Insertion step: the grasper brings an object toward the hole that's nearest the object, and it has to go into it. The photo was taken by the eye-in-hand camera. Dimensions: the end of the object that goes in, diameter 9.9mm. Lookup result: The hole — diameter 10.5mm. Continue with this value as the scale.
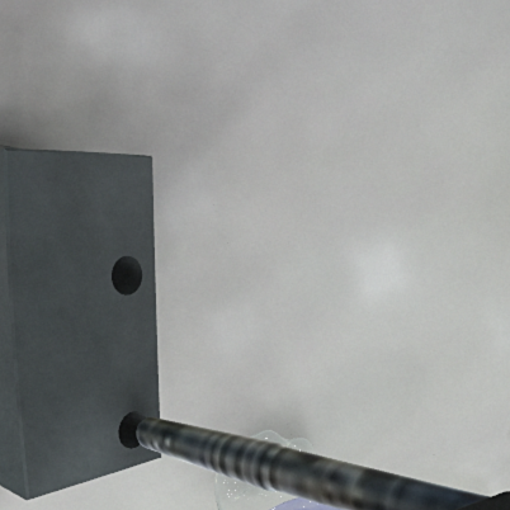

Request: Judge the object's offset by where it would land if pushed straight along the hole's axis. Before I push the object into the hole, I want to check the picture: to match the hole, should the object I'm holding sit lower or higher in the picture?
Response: lower
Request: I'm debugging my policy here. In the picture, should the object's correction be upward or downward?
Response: Downward
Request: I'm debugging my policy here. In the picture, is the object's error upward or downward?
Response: Upward
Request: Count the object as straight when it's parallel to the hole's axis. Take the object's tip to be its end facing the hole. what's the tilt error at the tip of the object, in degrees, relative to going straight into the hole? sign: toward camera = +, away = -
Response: -5°
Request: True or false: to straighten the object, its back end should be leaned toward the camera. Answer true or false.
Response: false
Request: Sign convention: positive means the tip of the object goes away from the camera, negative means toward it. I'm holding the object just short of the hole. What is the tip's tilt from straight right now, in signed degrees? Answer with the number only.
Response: 5
